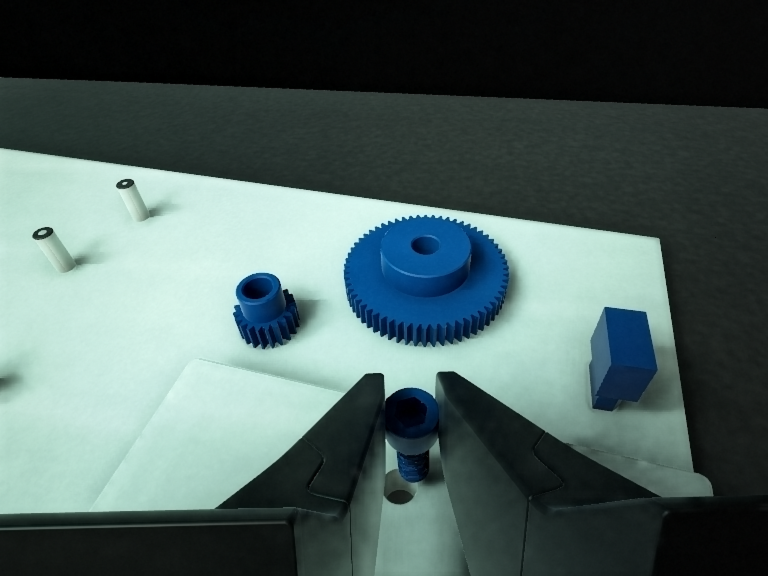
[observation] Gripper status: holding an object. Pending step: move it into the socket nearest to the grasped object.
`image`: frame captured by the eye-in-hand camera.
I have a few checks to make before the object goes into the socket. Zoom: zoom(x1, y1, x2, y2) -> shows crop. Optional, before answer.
zoom(340, 400, 480, 540)
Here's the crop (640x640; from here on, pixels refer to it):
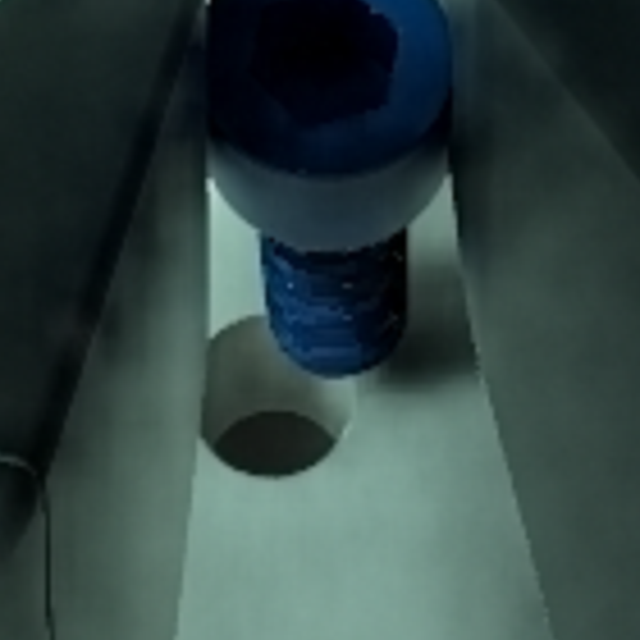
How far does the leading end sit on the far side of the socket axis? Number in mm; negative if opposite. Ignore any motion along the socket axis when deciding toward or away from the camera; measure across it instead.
3.1
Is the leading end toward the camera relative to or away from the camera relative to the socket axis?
away
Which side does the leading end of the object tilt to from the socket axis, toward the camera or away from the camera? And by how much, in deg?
0°
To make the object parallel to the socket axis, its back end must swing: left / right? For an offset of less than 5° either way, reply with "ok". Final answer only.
ok
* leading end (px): (337, 307)
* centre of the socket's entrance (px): (271, 392)
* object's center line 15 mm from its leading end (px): (330, 181)
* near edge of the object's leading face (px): (339, 379)
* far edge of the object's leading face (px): (334, 237)
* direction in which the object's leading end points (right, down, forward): [0.07, 0.69, 0.72]
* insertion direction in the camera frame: [0.04, 0.69, 0.72]
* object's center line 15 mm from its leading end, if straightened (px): (337, 180)
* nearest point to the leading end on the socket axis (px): (269, 362)
